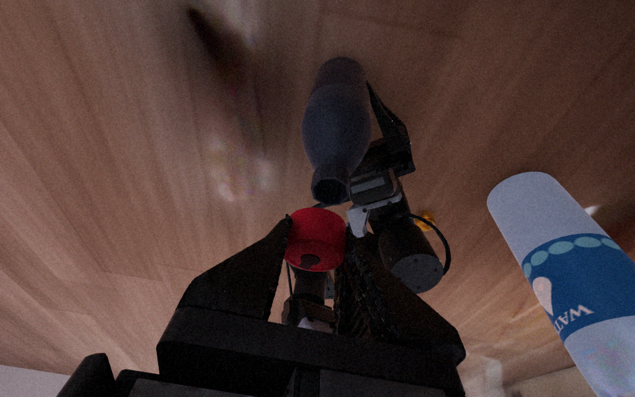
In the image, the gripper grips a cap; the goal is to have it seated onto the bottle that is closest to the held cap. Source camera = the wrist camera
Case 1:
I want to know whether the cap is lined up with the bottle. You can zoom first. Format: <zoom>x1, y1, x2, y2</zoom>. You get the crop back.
<zoom>240, 120, 400, 280</zoom>
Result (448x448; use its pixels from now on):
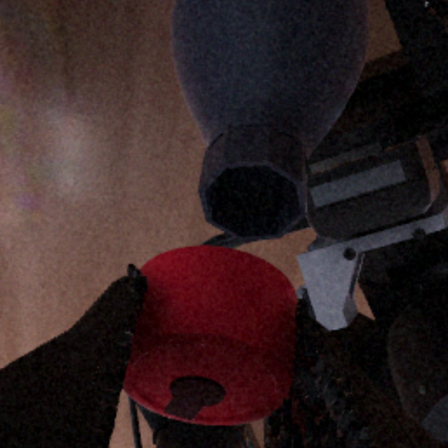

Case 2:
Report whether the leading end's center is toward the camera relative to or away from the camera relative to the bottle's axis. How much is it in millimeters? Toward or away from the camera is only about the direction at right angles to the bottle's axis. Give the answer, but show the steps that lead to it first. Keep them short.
Leading end at (214, 298), bottle at (252, 202)
Gap along the axis ≈ 40.6 mm
Pushed straight on, it lands at (231, 166)
Its miss has a component of 33.3 px toward the camera
Scale that way ≈ 3.28 px/mm
Offset = 33.3 / 3.28 = 10.2 mm
So: toward, 10.2 mm

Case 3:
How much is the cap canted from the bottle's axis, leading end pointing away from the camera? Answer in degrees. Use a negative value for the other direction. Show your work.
If it were straight, the cap would be seen about 48° from end-on
It's seen about 54° from end-on
Its rear end leans 54 - 48 = 6° away from the camera, so its leading end points toward the camera
So: -6

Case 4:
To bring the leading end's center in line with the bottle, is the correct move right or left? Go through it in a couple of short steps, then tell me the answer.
Leading end at (214, 298), bottle at (252, 202)
Gap along the axis ≈ 40.6 mm
Pushed straight on, it lands at (231, 166)
Its miss has a component of 24.6 px left
Scale that way ≈ 4.27 px/mm
Offset = 24.6 / 4.27 = 5.8 mm
So: right

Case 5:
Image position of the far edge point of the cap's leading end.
(210, 343)

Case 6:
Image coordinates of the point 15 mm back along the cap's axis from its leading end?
(205, 365)

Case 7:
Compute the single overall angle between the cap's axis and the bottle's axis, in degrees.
6°
